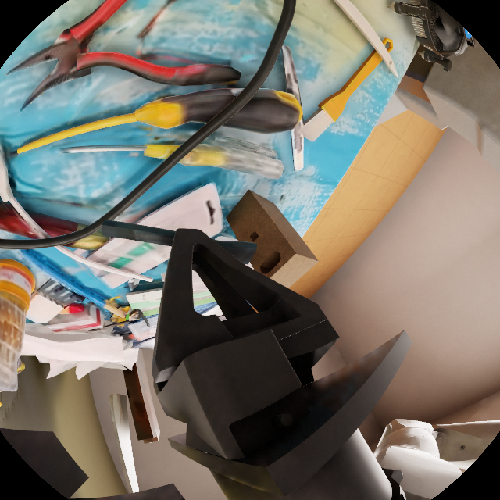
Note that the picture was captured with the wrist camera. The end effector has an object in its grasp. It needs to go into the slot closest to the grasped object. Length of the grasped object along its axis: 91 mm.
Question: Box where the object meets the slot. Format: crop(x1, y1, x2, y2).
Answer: crop(210, 200, 310, 300)
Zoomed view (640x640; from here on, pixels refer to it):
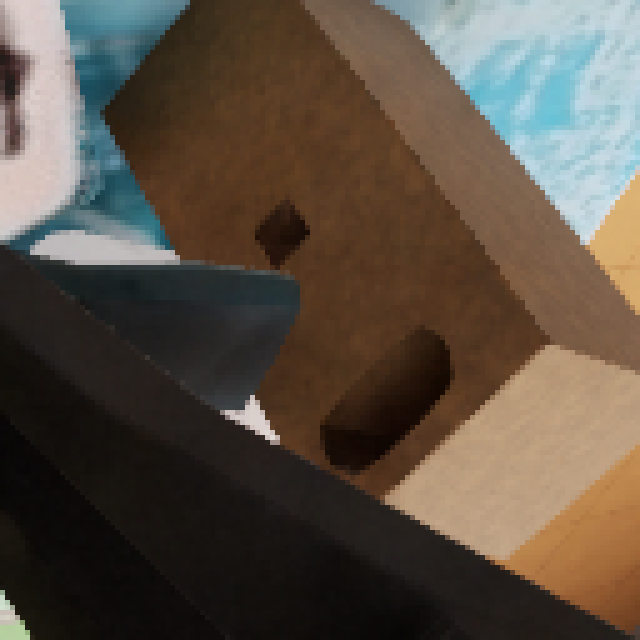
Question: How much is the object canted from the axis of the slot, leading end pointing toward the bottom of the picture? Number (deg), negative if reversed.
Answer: -4
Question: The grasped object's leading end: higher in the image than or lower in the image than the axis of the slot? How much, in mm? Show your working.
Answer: Leading end at [266, 345], slot at [385, 403]
Gap along the axis ≈ 24.5 mm
Pushed straight in, it lands at [408, 379]
Its miss has a component of 28.0 px toward the top of the picture
Scale that way ≈ 8.73 px/mm
Offset = 28.0 / 8.73 = 3.2 mm
Final answer: Higher, 3.2 mm
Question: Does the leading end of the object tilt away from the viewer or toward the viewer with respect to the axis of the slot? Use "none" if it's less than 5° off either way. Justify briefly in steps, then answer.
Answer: Leading end at [266, 345]
10 mm back along its center line: [177, 331]
If it were straight, that would be at [197, 328]
The difference has a component of 23.1 px away from the viewer
At about 7.21 px/mm, that's 23.1 / 7.21 = 3.2 mm
Its back end leans asin(3.2 / 10) = 19° that way, so its leading end points toward the viewer
Final answer: Toward
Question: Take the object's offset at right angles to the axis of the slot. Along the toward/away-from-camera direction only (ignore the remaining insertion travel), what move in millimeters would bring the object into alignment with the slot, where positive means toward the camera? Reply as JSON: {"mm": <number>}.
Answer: {"mm": -2.4}
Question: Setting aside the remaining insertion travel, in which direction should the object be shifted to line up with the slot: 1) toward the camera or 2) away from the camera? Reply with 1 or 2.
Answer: 2
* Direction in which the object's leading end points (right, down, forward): [0.87, 0.15, 0.47]
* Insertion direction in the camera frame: [0.67, 0.17, 0.73]
